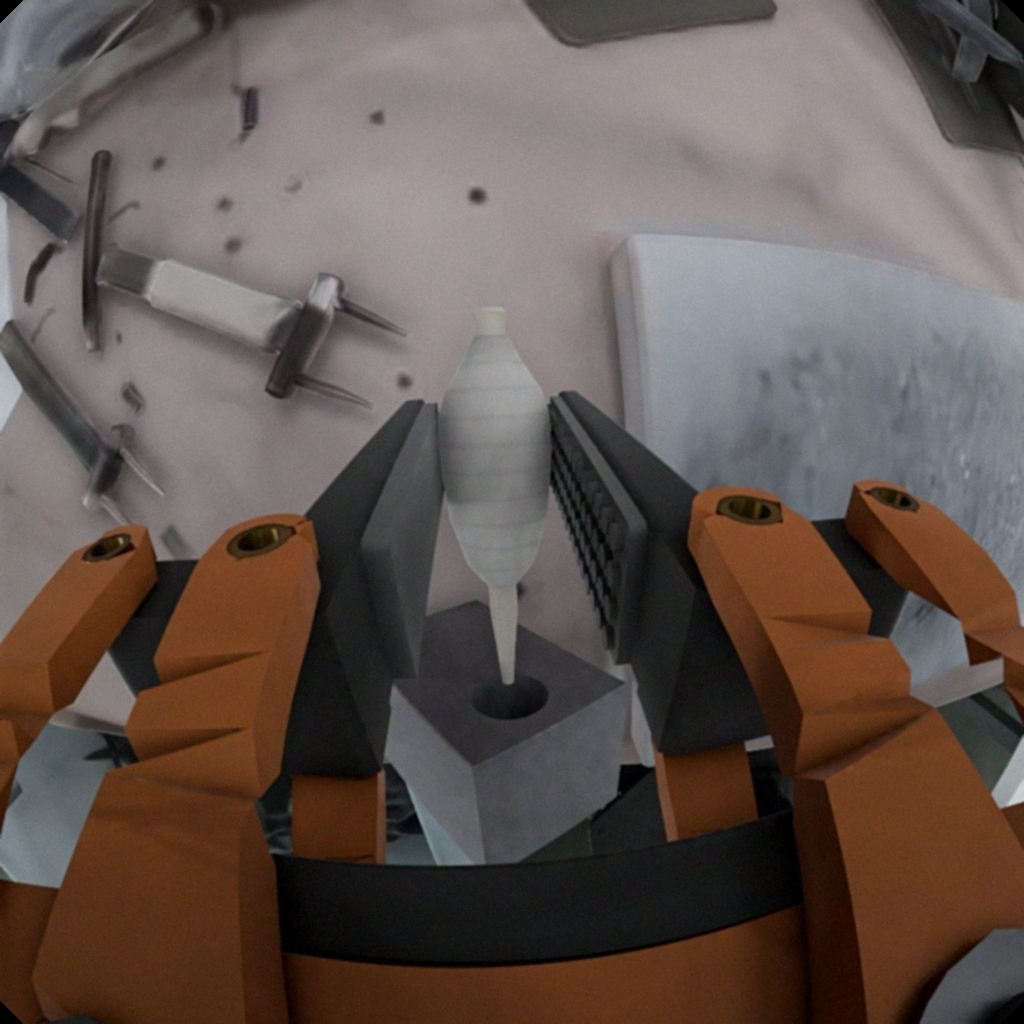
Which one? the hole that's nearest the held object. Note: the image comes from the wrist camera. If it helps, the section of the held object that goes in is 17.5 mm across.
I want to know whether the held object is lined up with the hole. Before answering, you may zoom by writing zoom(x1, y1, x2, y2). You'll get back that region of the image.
zoom(340, 360, 690, 710)
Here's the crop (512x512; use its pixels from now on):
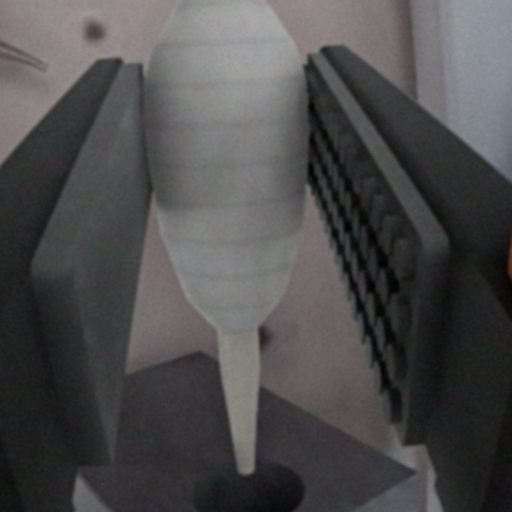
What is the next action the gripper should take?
Move the held object 3.0 mm nearer to the camera. Then push it straight in.
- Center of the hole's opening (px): (247, 490)
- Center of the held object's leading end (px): (246, 470)
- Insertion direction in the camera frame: [0.04, 0.97, 0.26]
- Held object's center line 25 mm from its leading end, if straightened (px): (238, 343)
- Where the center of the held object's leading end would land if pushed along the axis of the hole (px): (246, 481)
